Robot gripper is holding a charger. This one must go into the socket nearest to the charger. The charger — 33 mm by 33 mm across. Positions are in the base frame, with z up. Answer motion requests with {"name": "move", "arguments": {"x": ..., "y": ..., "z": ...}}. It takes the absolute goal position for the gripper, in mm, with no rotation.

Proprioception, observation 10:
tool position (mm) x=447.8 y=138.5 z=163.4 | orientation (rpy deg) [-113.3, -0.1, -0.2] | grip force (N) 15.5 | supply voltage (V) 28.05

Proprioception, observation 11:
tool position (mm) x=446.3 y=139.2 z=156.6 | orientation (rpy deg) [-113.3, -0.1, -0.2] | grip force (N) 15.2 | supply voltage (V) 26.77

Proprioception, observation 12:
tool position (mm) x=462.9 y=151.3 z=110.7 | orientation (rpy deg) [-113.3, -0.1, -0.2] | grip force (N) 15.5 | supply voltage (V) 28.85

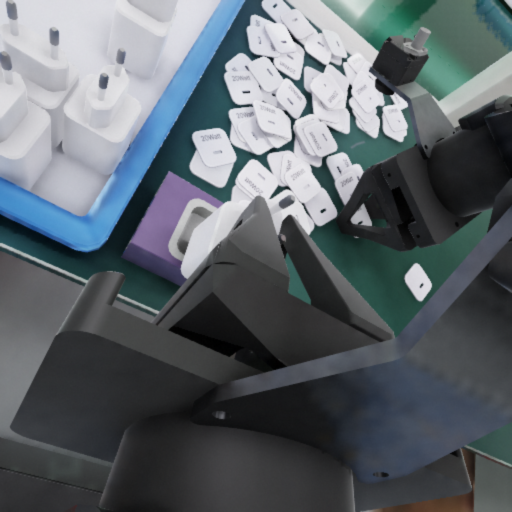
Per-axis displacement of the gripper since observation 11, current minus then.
x=16.6 y=12.1 z=-45.9
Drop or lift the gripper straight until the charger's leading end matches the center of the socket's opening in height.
{"name": "move", "arguments": {"x": 462.9, "y": 151.3, "z": 93.9}}
